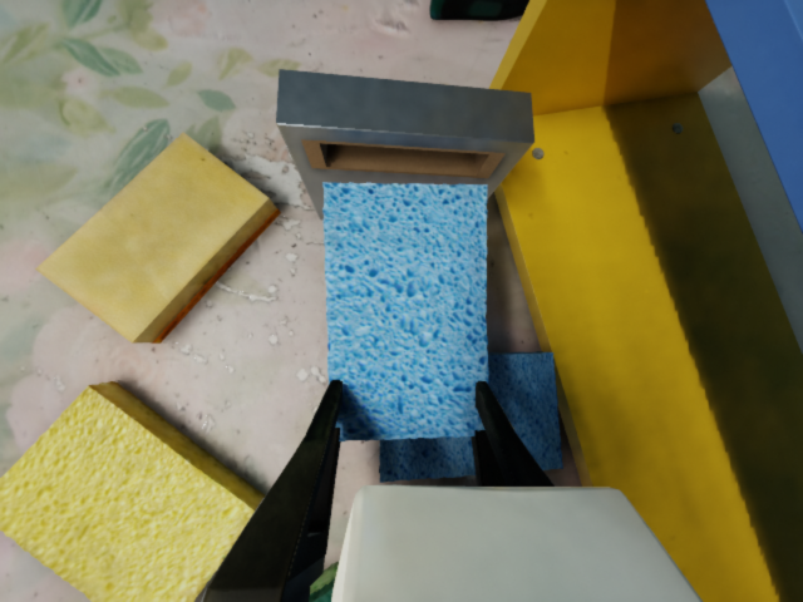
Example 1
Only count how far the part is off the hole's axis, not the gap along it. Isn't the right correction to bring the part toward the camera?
Yes
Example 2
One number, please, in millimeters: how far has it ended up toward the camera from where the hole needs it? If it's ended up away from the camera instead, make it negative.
-3.9 mm
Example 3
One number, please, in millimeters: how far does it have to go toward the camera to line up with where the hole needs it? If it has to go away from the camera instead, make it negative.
+3.9 mm
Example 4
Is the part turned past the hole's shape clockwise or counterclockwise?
counterclockwise
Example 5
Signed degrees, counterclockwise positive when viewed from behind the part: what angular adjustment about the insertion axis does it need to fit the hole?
-4
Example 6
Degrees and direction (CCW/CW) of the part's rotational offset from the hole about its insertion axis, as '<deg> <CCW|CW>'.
4 CCW
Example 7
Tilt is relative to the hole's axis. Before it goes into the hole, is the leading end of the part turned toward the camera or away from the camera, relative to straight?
toward
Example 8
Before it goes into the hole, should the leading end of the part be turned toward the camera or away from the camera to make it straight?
away
